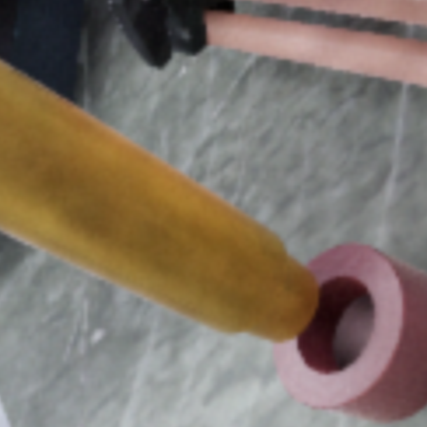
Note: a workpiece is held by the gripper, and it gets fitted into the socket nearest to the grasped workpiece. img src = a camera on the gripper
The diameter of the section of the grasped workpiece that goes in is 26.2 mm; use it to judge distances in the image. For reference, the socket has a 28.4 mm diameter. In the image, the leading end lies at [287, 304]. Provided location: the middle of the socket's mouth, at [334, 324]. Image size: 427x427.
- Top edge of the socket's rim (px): [352, 276]
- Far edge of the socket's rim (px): [300, 312]
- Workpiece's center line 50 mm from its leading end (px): [173, 242]
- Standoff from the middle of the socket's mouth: 11 mm
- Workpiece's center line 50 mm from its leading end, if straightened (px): [165, 260]
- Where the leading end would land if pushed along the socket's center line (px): [310, 312]
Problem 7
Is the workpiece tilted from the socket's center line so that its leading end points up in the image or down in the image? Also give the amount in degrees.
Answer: Down, 5.8°
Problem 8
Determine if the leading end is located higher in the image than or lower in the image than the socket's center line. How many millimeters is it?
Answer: Higher, 1 mm
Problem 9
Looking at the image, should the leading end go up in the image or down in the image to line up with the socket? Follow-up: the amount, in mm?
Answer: Down, 1 mm
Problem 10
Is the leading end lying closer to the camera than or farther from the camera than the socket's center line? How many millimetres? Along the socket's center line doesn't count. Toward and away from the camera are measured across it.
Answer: Farther, 10 mm
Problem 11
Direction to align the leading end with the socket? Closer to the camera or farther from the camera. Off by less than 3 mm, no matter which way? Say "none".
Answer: Closer
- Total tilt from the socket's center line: 5.8°
